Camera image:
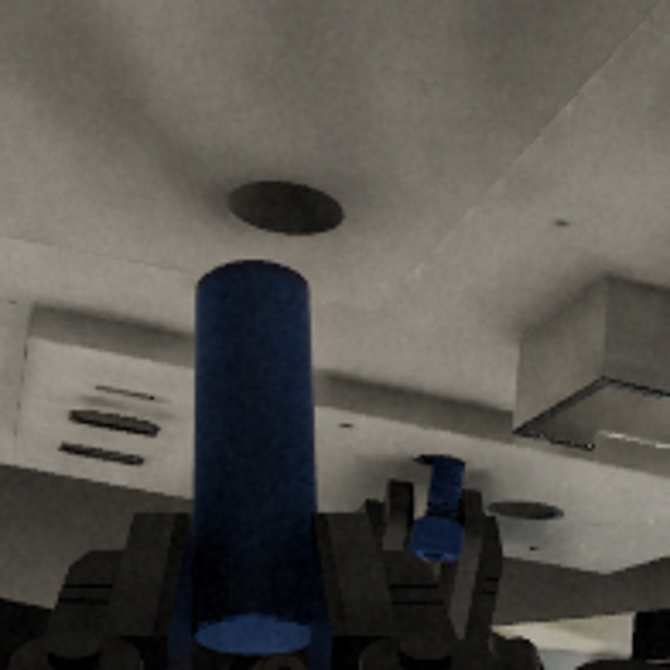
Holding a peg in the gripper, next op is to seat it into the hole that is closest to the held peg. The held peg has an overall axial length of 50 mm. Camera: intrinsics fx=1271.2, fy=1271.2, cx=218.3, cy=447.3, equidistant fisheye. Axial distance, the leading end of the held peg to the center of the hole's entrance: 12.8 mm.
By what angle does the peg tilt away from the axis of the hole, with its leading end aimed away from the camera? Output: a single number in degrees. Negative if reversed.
+10
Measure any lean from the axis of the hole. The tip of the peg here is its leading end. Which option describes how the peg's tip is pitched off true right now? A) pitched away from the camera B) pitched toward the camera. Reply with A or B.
A
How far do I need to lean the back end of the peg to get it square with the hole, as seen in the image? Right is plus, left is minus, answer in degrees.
-8°
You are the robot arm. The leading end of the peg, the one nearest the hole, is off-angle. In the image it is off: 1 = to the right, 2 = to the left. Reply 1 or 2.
2
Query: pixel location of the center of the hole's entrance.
(285, 209)
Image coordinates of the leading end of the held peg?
(252, 289)
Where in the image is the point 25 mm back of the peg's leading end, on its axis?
(253, 451)
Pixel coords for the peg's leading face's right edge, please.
(309, 291)
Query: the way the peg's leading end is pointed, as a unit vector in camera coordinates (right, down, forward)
[0.01, -0.91, 0.42]
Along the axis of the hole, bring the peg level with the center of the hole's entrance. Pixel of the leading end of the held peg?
(264, 207)
